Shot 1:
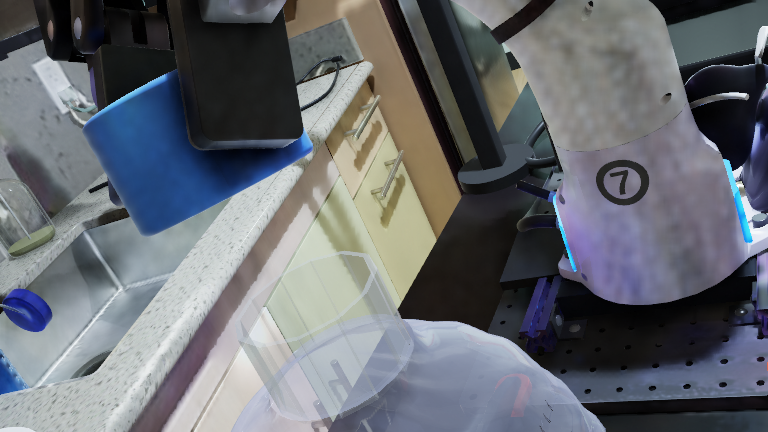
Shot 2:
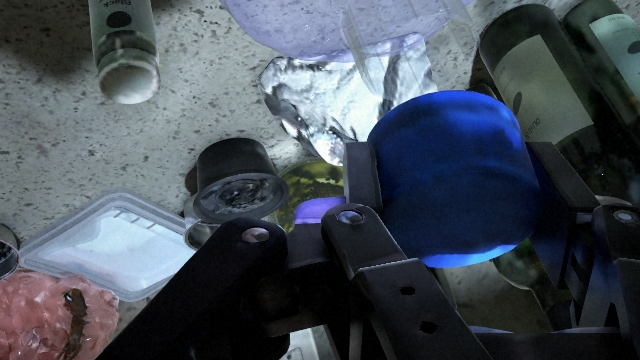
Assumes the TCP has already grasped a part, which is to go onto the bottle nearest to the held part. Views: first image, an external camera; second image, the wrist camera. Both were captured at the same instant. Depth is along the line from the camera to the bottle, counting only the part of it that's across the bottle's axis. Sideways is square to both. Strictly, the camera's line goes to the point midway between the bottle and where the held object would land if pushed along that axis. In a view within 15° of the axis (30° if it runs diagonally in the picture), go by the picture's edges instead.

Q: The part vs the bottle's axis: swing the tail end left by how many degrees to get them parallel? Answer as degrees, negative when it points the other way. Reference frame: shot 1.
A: 0

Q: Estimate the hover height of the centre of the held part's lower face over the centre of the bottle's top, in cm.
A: 2.88 cm

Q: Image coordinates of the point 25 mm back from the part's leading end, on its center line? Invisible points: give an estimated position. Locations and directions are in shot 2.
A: (456, 220)

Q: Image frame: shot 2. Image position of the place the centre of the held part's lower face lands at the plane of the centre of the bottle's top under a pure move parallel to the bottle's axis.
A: (405, 67)

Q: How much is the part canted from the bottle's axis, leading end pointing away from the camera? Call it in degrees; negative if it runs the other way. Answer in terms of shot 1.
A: -14

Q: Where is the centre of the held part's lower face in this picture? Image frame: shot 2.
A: (440, 144)

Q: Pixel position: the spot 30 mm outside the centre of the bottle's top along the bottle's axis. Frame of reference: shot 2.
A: (458, 141)

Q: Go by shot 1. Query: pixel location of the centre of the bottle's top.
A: (304, 296)

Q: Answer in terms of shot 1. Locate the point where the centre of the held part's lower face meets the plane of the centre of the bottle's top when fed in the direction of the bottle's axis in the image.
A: (288, 298)

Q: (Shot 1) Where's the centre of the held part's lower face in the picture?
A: (231, 194)

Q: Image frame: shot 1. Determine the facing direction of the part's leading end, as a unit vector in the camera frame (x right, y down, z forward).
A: [0.46, 0.88, 0.15]

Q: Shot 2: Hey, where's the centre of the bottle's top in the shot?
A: (420, 60)

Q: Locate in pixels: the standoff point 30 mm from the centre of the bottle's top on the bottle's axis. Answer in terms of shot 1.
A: (245, 185)

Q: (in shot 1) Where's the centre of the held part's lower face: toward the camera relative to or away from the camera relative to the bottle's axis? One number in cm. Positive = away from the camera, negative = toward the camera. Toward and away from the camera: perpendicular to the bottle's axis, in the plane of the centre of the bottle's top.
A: 0.32

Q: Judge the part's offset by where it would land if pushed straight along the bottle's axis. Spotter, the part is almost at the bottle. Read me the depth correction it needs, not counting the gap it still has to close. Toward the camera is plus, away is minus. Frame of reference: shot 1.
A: +3.2 mm

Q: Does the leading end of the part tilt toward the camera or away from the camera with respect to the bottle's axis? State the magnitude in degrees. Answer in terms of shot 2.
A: Away, 11 deg
